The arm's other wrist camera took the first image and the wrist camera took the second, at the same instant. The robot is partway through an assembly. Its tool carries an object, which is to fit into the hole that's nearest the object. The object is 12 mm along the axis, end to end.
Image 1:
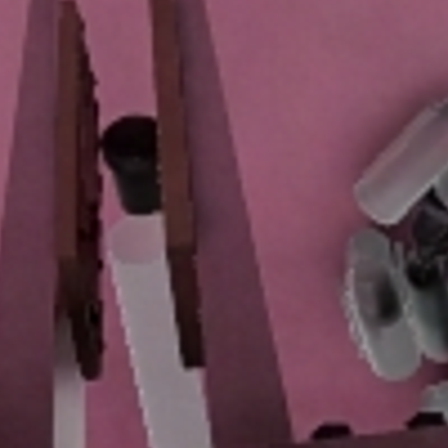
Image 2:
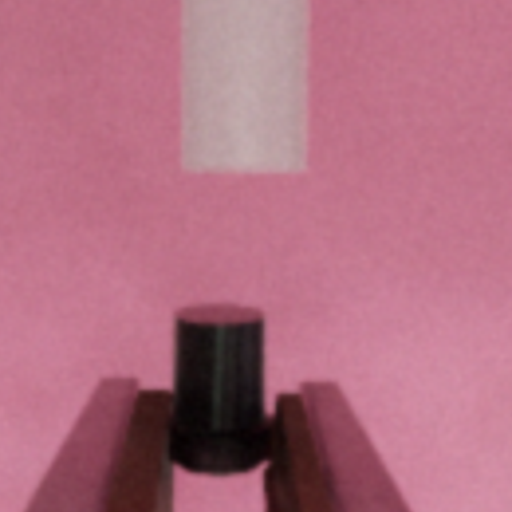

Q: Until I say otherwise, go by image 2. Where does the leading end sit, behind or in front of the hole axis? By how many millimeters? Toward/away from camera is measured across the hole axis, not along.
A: 2.5 mm in front
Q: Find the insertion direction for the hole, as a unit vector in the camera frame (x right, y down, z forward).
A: [0.00, -0.93, -0.36]
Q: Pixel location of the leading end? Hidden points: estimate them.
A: (219, 313)
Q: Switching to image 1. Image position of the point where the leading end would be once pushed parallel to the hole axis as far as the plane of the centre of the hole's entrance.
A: (154, 249)
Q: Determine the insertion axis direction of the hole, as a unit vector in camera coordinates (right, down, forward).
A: [0.08, 0.75, 0.65]
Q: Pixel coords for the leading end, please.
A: (144, 196)
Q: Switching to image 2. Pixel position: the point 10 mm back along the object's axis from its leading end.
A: (218, 436)
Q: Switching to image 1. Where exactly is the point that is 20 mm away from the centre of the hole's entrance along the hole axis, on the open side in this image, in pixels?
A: (120, 136)
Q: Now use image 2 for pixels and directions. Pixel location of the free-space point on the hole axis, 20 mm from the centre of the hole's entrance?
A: (242, 416)
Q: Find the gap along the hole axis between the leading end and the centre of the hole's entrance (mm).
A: 10.8
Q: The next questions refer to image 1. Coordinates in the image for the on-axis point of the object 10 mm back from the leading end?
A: (134, 144)
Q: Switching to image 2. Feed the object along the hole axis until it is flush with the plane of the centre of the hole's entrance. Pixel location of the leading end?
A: (219, 171)
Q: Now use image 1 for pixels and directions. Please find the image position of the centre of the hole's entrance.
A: (140, 238)
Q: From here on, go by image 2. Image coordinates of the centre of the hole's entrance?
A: (243, 169)
